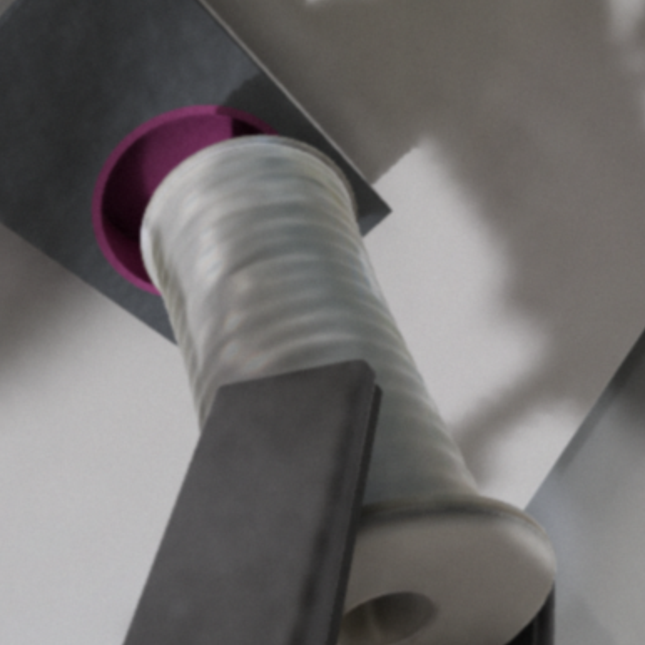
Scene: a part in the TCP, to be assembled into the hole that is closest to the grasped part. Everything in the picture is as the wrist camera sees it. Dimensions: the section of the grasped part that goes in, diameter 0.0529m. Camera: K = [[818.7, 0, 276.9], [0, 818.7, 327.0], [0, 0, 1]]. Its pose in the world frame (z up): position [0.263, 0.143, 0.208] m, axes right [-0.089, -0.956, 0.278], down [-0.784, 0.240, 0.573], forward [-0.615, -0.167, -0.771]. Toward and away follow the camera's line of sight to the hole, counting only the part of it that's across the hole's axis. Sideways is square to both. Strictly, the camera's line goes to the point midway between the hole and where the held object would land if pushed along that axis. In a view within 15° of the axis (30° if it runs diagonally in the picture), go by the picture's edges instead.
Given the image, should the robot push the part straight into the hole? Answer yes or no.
No. Swing the part's tail end 5° right and 2° closer to the camera, pivoting on its leading end. Shift the part 8.7 mm left and 5.7 mm farther from the camera. Then guide it straight in.
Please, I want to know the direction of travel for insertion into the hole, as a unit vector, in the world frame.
[0.00, 0.00, -1.00]
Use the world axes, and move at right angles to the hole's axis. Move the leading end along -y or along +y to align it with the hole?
+y
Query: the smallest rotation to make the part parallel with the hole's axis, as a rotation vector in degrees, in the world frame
[4, 3, 0]
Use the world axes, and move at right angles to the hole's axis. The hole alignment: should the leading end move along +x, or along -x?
-x
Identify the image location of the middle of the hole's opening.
[201, 209]
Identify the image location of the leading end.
[250, 234]
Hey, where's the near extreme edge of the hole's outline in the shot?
[159, 125]
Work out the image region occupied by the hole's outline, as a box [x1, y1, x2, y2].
[101, 114, 295, 291]
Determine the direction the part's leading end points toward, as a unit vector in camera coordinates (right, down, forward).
[-0.21, -0.63, 0.74]
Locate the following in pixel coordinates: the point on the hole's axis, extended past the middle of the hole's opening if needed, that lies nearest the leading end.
[227, 267]
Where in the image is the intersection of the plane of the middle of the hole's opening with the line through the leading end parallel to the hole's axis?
[221, 178]
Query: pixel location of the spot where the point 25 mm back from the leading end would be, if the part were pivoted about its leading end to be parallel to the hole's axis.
[279, 290]
